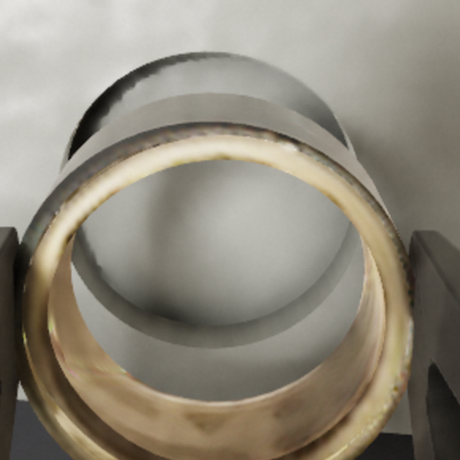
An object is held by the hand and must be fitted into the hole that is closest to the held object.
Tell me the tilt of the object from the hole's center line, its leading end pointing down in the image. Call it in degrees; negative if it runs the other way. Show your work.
Leading end at (215, 268)
10 mm back along its center line: (215, 299)
If it were straight, that would be at (216, 295)
The difference has a component of 3.8 px down in the image
At about 8.38 px/mm, that's 3.8 / 8.38 = 0.5 mm
Its back end leans asin(0.5 / 10) = 3° that way, so its leading end points up in the image
Answer: -3

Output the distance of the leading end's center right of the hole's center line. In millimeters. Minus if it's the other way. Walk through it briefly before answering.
Leading end at (215, 268), hole at (210, 202)
Gap along the axis ≈ 31.0 mm
Pushed straight in, it lands at (213, 206)
Its miss has a component of 2.5 px right
Scale that way ≈ 6.48 px/mm
Offset = 2.5 / 6.48 = 0.4 mm
Answer: 0.4

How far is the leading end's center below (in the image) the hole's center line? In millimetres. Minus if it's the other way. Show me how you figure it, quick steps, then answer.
Leading end at (215, 268), hole at (210, 202)
Gap along the axis ≈ 31.0 mm
Pushed straight in, it lands at (213, 206)
Its miss has a component of 4.5 px down in the image
Scale that way ≈ 6.33 px/mm
Offset = 4.5 / 6.33 = 0.7 mm
Answer: 0.7
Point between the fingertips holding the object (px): (214, 270)
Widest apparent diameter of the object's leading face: 362 px
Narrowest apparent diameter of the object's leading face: 341 px
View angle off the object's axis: 20 degrees
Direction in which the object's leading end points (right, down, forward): [-0.01, -0.16, 0.99]
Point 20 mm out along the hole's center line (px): (211, 238)
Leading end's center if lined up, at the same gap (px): (212, 263)
